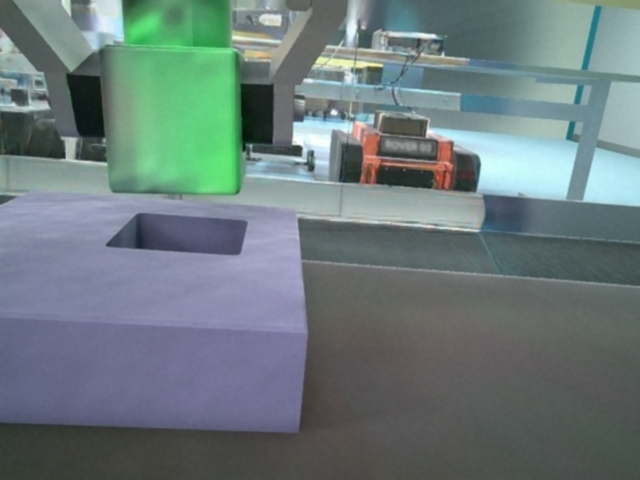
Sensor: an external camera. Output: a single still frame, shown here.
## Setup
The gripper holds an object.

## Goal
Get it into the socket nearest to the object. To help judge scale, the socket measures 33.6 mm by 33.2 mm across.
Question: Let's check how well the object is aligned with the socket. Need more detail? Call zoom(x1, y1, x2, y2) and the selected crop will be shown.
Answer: zoom(40, 0, 420, 380)
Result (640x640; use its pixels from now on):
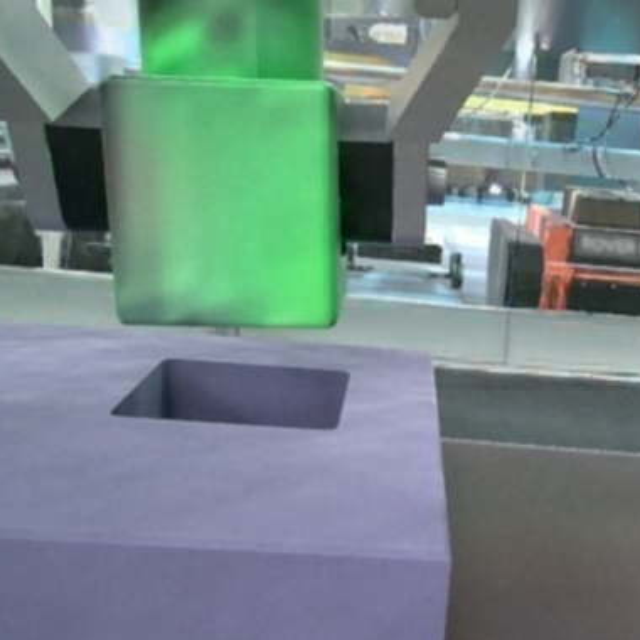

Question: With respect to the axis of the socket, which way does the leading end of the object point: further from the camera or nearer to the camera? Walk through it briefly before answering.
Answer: If it were straight, the object would be seen about 78° from end-on
It's seen about 80° from end-on
Its back end leans 80 - 78 = 2° further from the camera, so its leading end points nearer to the camera
=> Nearer

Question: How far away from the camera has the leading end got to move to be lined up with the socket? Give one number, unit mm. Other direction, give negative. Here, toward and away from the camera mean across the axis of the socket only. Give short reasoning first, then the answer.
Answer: Leading end at [244, 309], socket at [242, 390]
Gap along the axis ≈ 12.8 mm
Pushed straight in, it lands at [242, 384]
Its miss has a component of 6.1 px further from the camera
Scale that way ≈ 1.75 px/mm
Offset = 6.1 / 1.75 = 3.5 mm
=> -3.5

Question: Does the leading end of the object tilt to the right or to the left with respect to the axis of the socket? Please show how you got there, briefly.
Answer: Leading end at [244, 309]
30 mm back along its center line: [236, 116]
If it were straight, that would be at [247, 116]
The difference has a component of 11.1 px to the left
At about 6.75 px/mm, that's 11.1 / 6.75 = 1.6 mm
Its back end leans asin(1.6 / 30) = 3° that way, so its leading end points to the right
=> Right

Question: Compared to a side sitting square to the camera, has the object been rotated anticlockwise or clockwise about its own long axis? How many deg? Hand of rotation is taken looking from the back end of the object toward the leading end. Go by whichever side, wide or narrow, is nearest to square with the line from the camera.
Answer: 9° clockwise

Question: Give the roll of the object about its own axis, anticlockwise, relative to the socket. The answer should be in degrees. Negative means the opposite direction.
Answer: 1

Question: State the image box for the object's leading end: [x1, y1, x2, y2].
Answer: [112, 291, 348, 331]

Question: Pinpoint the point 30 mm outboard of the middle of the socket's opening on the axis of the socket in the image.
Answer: [245, 204]

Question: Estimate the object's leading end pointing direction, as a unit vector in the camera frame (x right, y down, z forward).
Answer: [-0.03, 0.96, 0.28]

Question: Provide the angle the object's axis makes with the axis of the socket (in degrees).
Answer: 3
